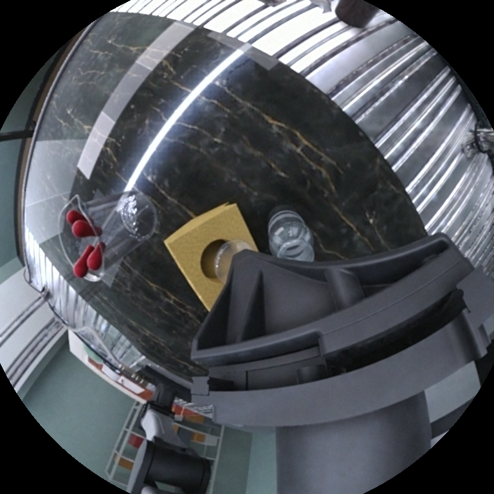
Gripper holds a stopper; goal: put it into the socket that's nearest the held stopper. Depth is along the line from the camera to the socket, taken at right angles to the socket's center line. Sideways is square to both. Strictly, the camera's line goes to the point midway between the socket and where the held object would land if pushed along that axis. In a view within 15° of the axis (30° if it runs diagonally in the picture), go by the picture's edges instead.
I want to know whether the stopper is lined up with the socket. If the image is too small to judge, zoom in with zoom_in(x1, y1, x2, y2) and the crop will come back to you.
zoom_in(170, 220, 270, 320)
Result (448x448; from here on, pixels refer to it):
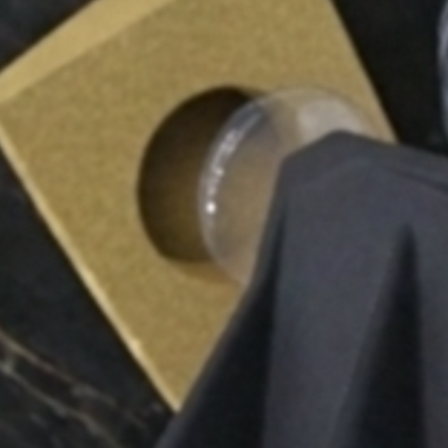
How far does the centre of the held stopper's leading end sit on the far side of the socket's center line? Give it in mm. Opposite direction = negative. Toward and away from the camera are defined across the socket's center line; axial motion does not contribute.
2
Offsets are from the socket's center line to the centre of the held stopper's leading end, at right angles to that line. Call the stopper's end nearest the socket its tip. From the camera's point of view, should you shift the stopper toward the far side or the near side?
The near side
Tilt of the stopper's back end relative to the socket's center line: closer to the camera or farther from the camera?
Farther
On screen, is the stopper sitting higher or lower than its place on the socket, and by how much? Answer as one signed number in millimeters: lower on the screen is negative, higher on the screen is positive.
+3 mm
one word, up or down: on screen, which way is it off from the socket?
up
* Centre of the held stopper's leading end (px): (290, 191)
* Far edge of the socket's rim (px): (314, 217)
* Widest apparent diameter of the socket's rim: 201 px
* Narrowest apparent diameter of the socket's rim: 182 px
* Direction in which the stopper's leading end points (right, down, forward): [-0.59, -0.11, 0.80]
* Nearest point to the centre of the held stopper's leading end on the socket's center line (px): (275, 204)
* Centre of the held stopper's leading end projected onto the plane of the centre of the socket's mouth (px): (245, 175)
